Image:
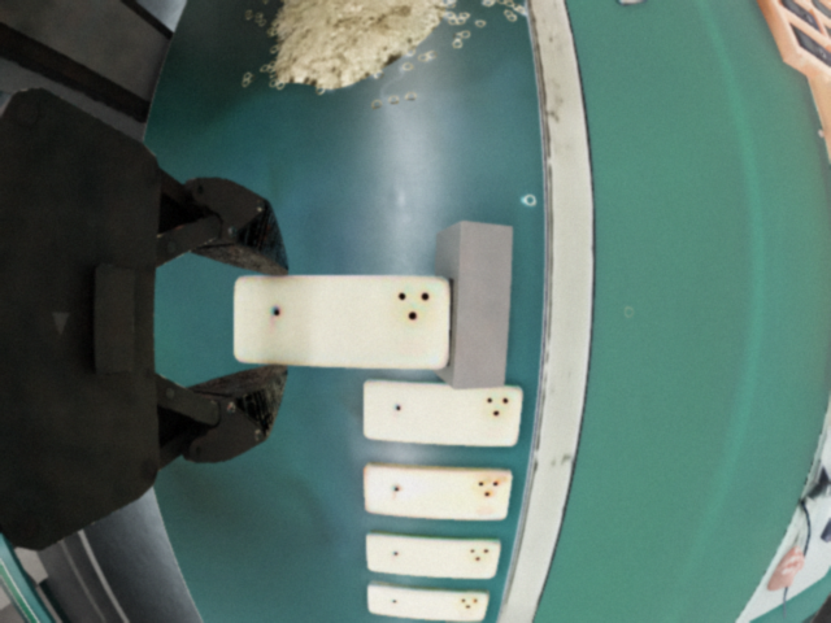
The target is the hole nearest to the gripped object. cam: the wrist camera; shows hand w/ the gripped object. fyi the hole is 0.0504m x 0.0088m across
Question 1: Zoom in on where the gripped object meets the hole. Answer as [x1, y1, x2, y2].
[160, 130, 520, 490]
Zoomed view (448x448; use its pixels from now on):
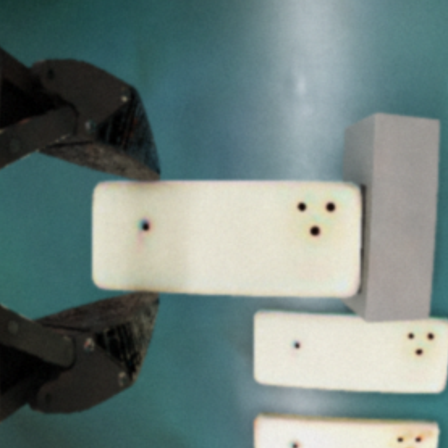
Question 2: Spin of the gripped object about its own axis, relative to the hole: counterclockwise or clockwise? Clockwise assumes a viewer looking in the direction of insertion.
counterclockwise
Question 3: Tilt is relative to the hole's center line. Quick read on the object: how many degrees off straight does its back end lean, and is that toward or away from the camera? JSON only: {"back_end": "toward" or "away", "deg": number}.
{"back_end": "away", "deg": 11.8}
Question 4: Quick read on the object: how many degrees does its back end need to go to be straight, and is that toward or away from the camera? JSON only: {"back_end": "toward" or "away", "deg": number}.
{"back_end": "toward", "deg": 11.8}
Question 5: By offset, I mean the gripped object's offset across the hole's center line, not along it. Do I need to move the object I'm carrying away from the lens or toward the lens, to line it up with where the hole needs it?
I need to move it away from the lens.
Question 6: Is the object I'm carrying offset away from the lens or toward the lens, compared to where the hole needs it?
It's offset toward the lens.
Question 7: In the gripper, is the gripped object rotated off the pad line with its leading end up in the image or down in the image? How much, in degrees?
down, 0.5°
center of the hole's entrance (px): [360, 240]
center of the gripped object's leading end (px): [360, 239]
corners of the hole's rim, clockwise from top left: [360, 184], [366, 184], [360, 296], [355, 292]
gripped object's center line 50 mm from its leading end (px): [244, 238]
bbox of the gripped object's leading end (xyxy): [358, 186, 362, 292]
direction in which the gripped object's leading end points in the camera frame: [1.00, 0.01, 0.02]
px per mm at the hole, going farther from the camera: 0.7
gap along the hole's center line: 2.7 mm
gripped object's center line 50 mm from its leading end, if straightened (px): [243, 237]
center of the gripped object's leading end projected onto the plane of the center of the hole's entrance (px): [366, 239]
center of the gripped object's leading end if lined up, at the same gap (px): [355, 240]
